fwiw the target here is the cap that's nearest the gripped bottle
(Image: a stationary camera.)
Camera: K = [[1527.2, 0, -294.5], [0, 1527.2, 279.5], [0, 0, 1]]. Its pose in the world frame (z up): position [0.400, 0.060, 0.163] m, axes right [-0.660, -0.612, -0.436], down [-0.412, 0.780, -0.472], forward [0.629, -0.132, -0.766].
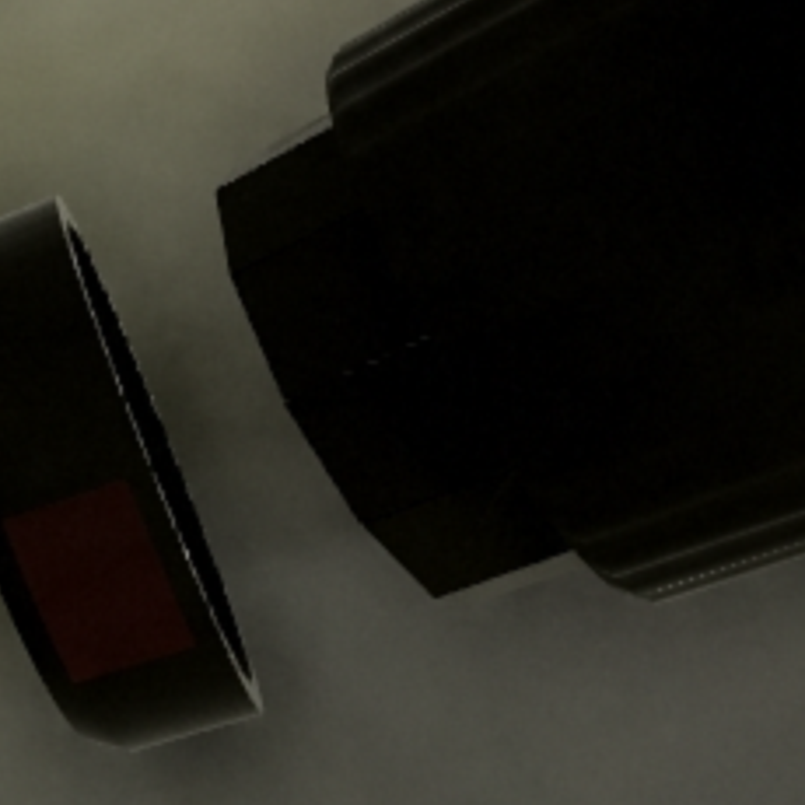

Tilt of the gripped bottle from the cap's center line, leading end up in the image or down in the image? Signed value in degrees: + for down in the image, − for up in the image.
5
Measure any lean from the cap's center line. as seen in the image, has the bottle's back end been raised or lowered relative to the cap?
it's been raised.
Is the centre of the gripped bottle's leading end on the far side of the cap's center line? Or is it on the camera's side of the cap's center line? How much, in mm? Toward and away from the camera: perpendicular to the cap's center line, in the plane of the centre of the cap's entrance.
Hard to tell from this view: somewhere between 19.0 mm to the camera's side and 4.0 mm to the far side. I'd look again from closer, or from another side.
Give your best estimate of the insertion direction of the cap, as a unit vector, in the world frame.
[0.61, 0.79, 0.01]
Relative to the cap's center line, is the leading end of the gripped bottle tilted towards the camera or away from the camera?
away
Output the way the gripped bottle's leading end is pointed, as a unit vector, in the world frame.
[0.62, 0.72, -0.32]
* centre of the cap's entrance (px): (158, 444)
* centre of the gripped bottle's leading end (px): (351, 375)
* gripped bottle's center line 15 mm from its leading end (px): (556, 283)
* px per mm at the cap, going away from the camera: 0.6
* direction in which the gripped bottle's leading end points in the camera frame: [-0.71, 0.45, 0.54]
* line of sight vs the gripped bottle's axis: 76°
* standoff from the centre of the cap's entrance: 14.8 mm
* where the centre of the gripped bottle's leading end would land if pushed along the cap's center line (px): (156, 442)
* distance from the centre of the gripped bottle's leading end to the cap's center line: 0.6 mm
